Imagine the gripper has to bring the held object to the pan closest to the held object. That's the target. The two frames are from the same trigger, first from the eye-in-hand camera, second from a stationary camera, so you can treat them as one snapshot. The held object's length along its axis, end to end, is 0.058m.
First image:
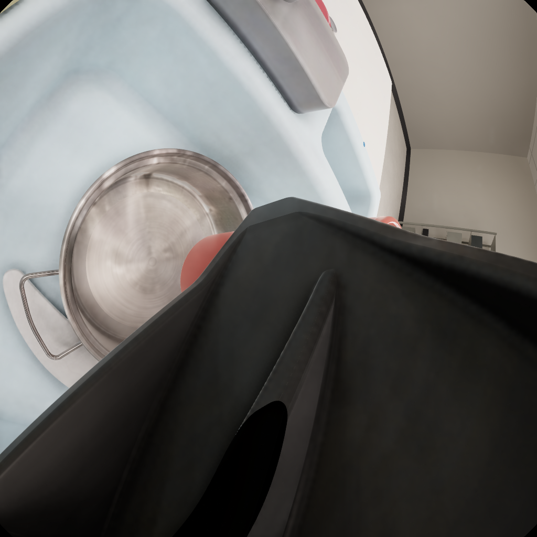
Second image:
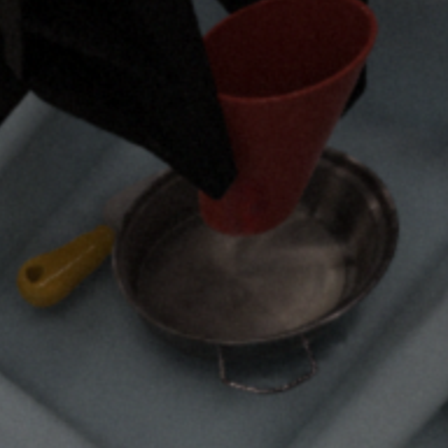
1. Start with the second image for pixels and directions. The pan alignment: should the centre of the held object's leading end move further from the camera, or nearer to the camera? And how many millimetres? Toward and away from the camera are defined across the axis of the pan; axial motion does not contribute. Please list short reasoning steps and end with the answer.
The second image: leading end at [246, 204], pan at [238, 235]
The first image: leading end at [217, 277], pan at [182, 271]
Let g be the gap along the axis, d the offset away from the second image's camera, and s the offset to the right in the second image
s ≈ 0.9 mm
In the second image it looks 11.3 mm out along the axis: 0.61 g + 0.79 d = 11.3
In the first image it looks 12.6 mm out along the axis: 0.55 g - 0.8 d - 0.23 s = 12.6
Solving: g = 20.8 mm, d = -1.7 mm
=> 1.7 mm further
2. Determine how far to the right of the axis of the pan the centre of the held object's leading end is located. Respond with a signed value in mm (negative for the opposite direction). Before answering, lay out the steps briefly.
Leading end at [246, 204], pan at [238, 235]
Gap along the axis ≈ 20.8 mm
Pushed straight in, it lands at [240, 239]
Its miss has a component of 2.5 px to the right
Scale that way ≈ 2.82 px/mm
Offset = 2.5 / 2.82 = 0.9 mm
=> 0.9
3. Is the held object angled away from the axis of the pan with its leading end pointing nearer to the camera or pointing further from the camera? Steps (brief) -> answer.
Leading end at [246, 204]
50 mm back along its center line: [272, 74]
If it were straight, that would be at [266, 81]
The difference has a component of 7.0 px further from the camera
At about 2.68 px/mm, that's 7.0 / 2.68 = 2.6 mm
Its rear end leans asin(2.6 / 50) = 3° that way, so its leading end points nearer to the camera
=> Nearer
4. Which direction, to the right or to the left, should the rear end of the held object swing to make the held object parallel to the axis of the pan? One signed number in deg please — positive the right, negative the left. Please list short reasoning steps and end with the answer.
Leading end at [246, 204]
50 mm back along its center line: [272, 74]
If it were straight, that would be at [266, 81]
The difference has a component of 4.7 px to the right
At about 4.21 px/mm, that's 4.7 / 4.21 = 1.1 mm
Its rear end leans asin(1.1 / 50) = 1° that way, so its leading end points to the left
=> -1
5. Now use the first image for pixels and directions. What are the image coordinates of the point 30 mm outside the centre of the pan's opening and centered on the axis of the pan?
[231, 285]
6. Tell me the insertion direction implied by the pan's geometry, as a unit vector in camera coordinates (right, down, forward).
[-0.77, -0.14, 0.62]
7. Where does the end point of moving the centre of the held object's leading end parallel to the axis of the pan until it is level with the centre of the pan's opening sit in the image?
[185, 269]
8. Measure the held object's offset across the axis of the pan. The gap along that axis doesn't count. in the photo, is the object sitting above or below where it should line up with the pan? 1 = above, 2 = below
1
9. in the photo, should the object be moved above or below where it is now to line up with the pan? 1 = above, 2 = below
2
